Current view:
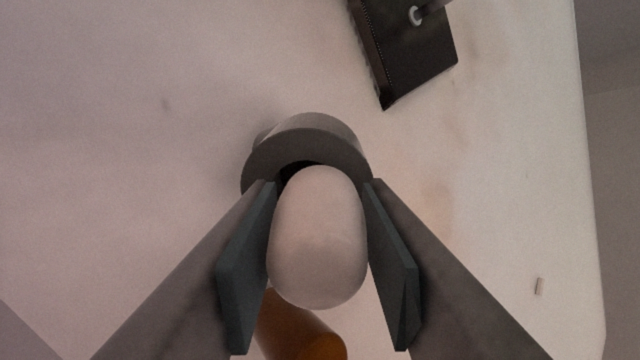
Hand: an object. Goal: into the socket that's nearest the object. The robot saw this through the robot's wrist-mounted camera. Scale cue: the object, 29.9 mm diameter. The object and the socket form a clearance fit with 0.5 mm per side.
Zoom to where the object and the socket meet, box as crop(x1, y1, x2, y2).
crop(180, 100, 440, 360)
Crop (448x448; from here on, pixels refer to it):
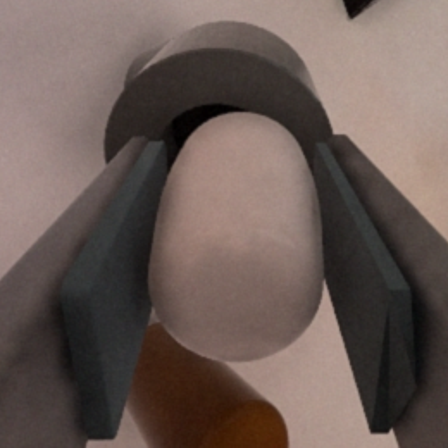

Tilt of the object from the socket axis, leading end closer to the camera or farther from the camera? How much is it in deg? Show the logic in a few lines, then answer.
If it were straight, the object would be seen about 30° from end-on
It's seen about 23° from end-on
Its rear end leans 30 - 23 = 7° closer to the camera, so its leading end points farther from the camera
Answer: farther, 7°

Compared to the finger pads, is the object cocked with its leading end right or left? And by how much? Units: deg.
right, 1°

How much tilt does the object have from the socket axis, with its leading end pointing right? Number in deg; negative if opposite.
0

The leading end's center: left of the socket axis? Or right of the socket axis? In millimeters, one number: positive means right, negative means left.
5.6

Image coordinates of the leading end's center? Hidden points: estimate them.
(241, 174)

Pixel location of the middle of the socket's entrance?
(218, 164)

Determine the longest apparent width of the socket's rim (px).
129 px

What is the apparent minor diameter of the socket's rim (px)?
113 px

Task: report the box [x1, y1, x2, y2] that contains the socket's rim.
[155, 104, 283, 217]

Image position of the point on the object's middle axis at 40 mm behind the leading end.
(235, 286)

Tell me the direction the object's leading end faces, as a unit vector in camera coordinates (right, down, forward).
[0.02, -0.30, 0.95]

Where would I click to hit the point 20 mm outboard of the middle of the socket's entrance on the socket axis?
(209, 213)

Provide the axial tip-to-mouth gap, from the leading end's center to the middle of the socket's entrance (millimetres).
4.3 mm

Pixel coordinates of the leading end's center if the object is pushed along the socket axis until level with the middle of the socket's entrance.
(242, 164)

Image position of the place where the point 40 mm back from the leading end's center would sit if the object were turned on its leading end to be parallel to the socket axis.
(231, 315)

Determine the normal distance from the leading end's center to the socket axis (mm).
5.6 mm

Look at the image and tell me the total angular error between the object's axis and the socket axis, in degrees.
7°
